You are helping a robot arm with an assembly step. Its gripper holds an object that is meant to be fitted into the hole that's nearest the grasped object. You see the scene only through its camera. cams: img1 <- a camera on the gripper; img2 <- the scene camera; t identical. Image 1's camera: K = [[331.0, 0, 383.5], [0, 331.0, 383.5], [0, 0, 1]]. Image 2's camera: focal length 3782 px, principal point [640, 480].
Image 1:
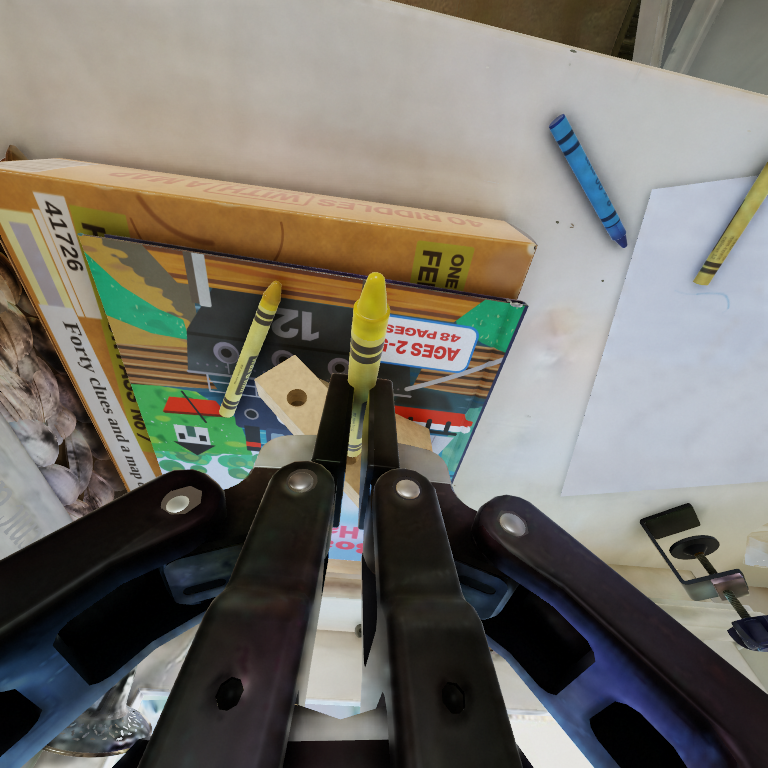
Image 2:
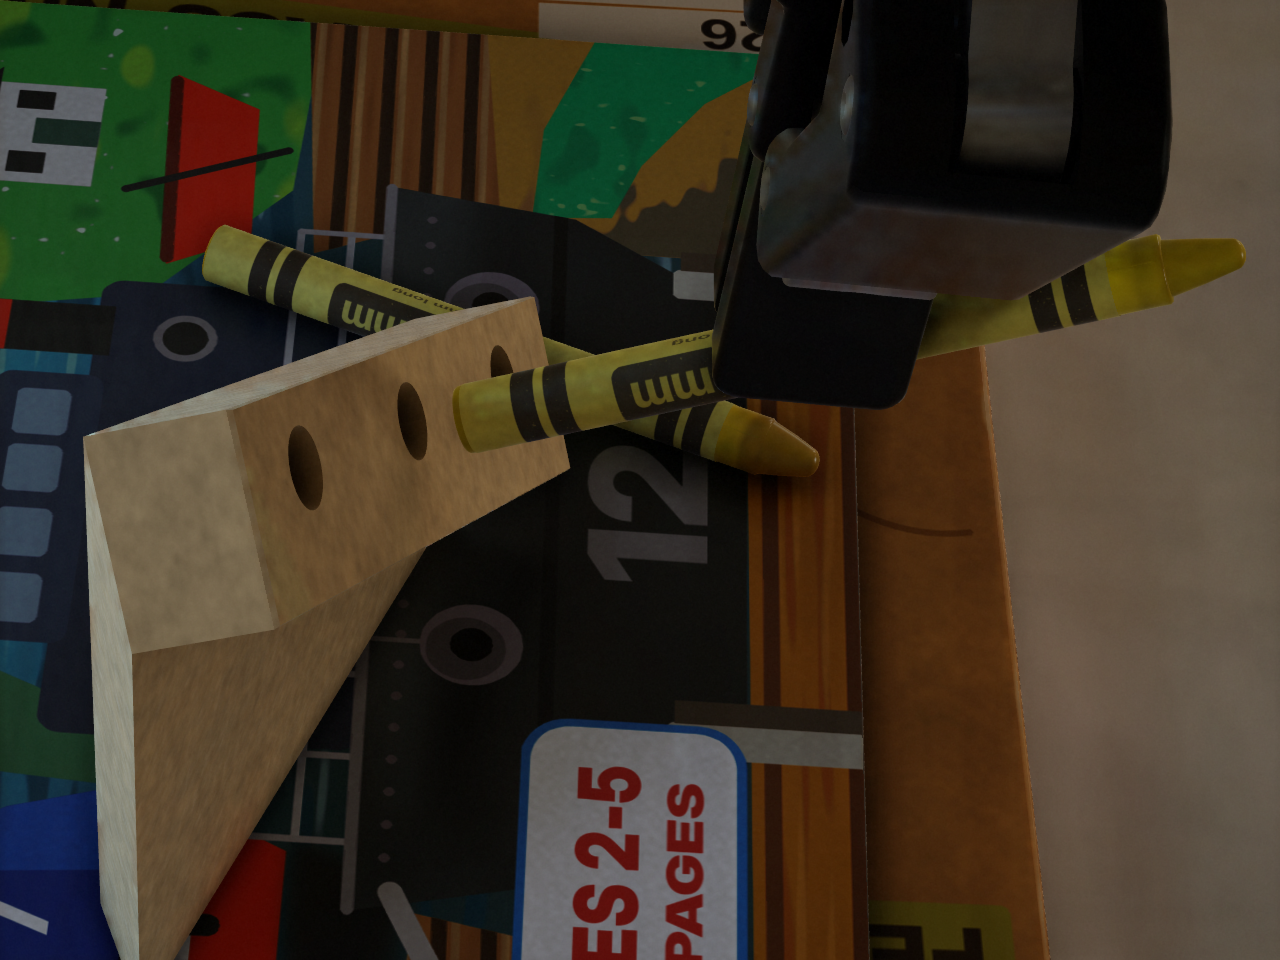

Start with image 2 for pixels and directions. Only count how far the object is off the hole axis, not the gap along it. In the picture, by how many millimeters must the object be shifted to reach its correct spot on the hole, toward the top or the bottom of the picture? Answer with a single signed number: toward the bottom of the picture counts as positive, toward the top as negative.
-0.9 mm
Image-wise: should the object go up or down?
Up
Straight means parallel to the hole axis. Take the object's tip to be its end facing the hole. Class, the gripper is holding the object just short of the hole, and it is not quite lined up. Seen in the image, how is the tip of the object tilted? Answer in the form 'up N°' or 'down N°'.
down 2°
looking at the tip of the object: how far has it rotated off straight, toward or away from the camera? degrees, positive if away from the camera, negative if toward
-3°
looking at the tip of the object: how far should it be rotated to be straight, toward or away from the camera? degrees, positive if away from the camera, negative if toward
+3°
